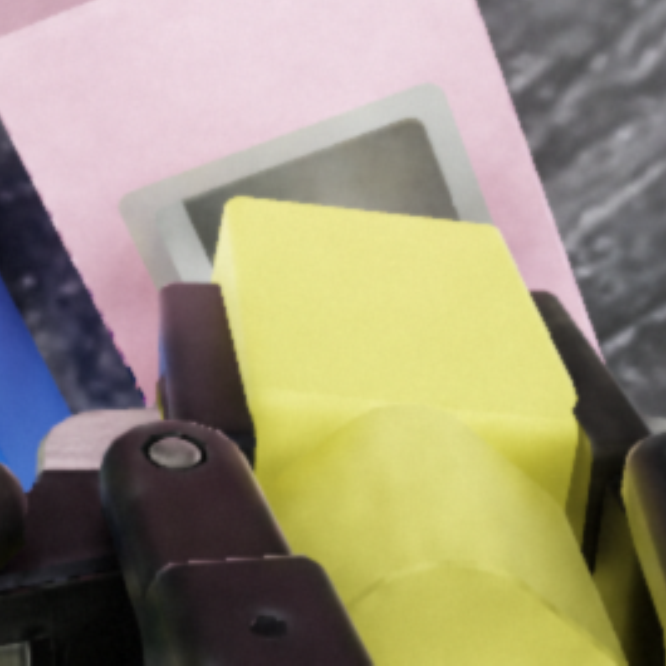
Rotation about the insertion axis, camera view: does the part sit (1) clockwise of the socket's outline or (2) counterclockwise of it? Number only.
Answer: 1

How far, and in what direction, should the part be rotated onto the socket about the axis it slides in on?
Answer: 31 degrees counterclockwise

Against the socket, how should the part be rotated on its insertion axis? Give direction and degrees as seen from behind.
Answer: Anticlockwise 31°

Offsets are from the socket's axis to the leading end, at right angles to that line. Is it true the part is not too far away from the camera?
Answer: Yes
